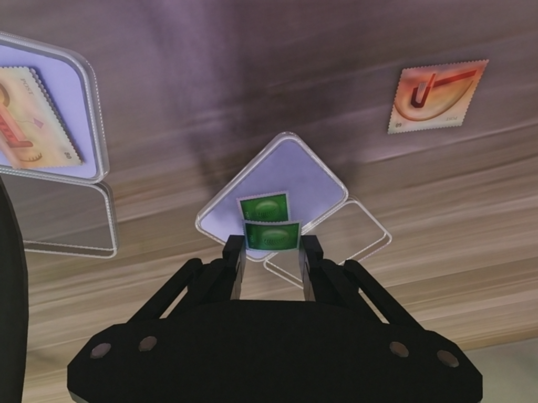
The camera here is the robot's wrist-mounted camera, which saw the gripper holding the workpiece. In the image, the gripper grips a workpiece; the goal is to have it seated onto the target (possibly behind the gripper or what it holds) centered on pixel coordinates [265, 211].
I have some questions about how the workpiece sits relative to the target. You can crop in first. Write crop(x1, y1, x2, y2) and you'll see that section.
crop(200, 160, 320, 280)
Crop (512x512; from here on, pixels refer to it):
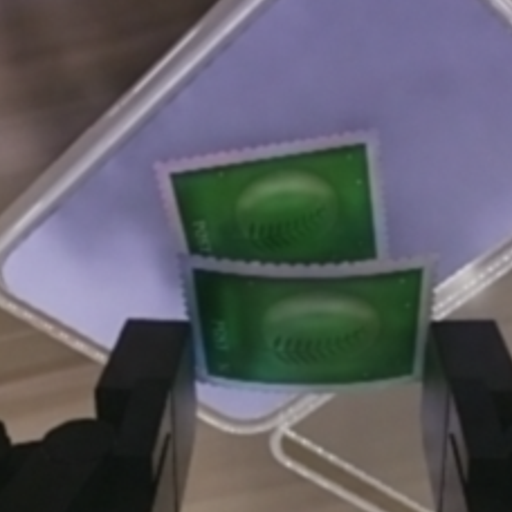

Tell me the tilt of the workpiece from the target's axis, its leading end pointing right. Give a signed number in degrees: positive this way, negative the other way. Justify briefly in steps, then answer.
Leading end at (309, 319)
10 mm back along its center line: (308, 388)
If it were straight, that would be at (318, 381)
The difference has a component of 9.9 px left
At about 8.77 px/mm, that's 9.9 / 8.77 = 1.1 mm
Its rear end leans asin(1.1 / 10) = 6° that way, so its leading end points right
So: 6

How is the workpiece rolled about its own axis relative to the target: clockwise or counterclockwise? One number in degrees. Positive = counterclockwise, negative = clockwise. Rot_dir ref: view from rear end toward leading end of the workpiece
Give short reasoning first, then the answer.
Across its leading end, its midline runs from (186, 320) to (432, 318)
Matched to the target, that would run from (188, 327) to (432, 311)
So it's rolled about 5° clockwise
So: -5

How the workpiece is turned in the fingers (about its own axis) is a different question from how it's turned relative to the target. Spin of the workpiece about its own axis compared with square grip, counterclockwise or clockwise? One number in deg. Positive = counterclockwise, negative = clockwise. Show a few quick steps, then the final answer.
Across its leading end, its midline runs from (186, 320) to (432, 318)
Square in the fingers, that would run from (186, 319) to (432, 320)
So it's rolled about 1° counterclockwise
So: 1

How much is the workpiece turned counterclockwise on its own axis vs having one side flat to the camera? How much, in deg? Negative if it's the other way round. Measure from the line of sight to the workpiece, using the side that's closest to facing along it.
1

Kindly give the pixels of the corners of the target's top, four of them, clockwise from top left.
(152, 161), (379, 127), (391, 267), (187, 298)

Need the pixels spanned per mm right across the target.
7.2

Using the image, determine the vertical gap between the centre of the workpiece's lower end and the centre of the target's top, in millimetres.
20.3 mm

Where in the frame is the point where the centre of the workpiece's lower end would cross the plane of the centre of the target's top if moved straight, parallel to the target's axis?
(294, 216)
